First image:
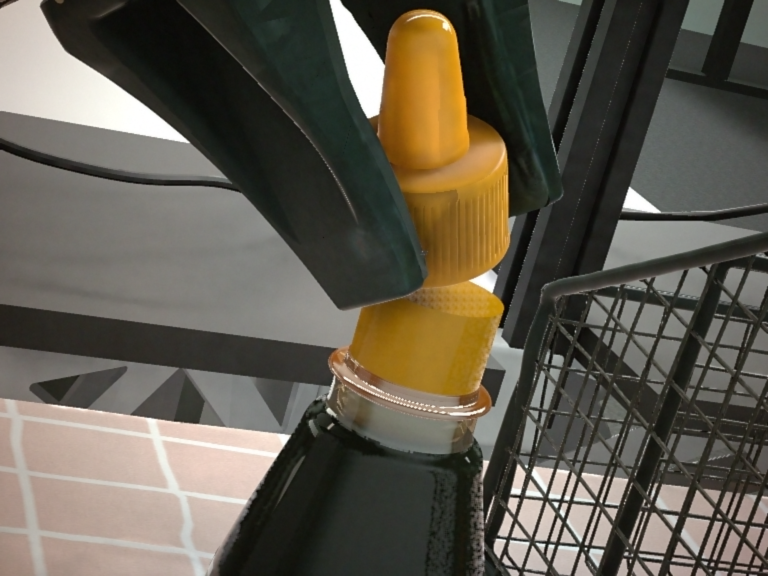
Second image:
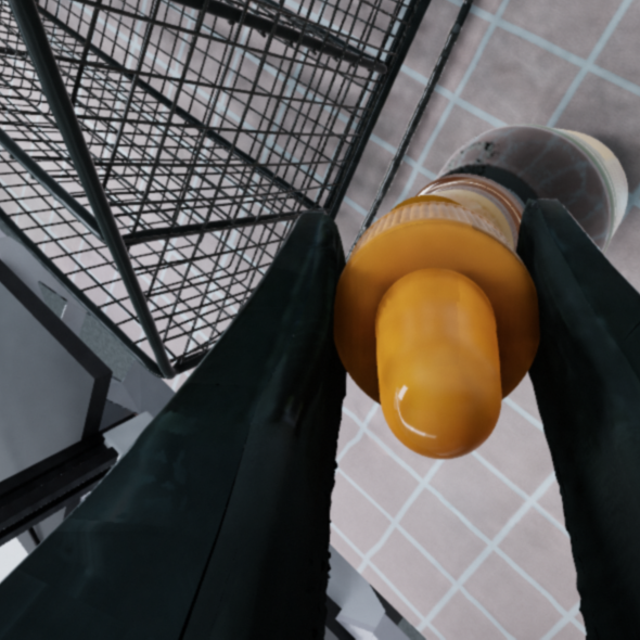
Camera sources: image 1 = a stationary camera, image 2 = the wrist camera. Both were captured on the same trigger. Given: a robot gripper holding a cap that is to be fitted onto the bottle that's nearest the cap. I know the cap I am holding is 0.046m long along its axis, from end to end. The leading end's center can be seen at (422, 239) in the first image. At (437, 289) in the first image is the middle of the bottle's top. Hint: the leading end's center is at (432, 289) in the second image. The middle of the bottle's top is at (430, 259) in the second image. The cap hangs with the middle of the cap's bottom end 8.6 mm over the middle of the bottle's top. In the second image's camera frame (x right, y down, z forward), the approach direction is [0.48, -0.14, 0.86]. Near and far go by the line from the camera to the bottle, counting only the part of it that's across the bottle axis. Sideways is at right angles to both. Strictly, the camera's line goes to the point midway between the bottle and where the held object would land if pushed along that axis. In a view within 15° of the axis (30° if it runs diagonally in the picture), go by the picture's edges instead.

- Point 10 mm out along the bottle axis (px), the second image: (408, 270)
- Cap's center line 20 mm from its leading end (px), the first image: (422, 146)
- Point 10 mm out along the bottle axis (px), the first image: (452, 239)
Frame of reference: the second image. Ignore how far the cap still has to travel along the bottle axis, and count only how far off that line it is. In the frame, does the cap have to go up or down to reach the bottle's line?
It has to go up in the frame.
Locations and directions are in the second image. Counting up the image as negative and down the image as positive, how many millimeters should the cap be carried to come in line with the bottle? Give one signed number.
-5.1 mm
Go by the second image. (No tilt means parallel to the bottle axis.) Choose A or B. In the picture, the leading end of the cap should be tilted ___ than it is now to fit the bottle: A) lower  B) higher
A
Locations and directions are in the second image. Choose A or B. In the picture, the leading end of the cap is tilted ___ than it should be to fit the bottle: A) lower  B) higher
B
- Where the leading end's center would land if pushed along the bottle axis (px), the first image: (410, 282)
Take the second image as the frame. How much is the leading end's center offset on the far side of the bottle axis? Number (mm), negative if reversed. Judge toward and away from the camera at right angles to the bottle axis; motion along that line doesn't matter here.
-1.6
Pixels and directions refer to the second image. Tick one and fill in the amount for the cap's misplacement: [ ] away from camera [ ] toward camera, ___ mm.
Toward camera, 1.6 mm
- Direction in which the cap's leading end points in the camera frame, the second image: [0.09, -0.12, 0.99]
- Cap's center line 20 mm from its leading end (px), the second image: (434, 325)
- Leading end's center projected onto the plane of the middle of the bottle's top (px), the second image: (449, 278)
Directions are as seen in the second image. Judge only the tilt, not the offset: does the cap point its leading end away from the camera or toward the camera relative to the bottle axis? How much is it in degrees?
21° away
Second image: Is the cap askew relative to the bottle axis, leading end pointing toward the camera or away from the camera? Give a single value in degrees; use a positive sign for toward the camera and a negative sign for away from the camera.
-21
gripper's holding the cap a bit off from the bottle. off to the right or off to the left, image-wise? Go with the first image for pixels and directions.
to the left
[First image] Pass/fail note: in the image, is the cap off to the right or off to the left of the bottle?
Off to the left
